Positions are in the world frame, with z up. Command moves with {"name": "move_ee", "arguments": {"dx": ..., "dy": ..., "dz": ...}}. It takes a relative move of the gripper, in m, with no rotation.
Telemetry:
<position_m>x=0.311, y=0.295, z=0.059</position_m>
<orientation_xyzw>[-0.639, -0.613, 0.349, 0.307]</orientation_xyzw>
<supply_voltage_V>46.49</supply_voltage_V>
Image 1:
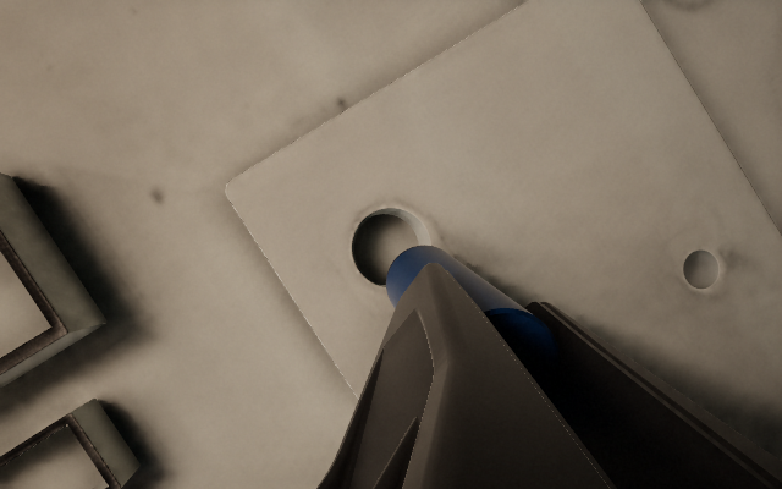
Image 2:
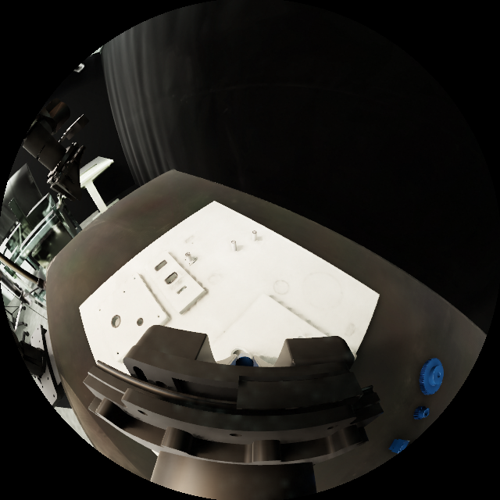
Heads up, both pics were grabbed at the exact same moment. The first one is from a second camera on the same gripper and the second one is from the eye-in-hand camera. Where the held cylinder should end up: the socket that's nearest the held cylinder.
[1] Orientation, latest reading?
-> [-0.639, -0.613, 0.349, 0.307]
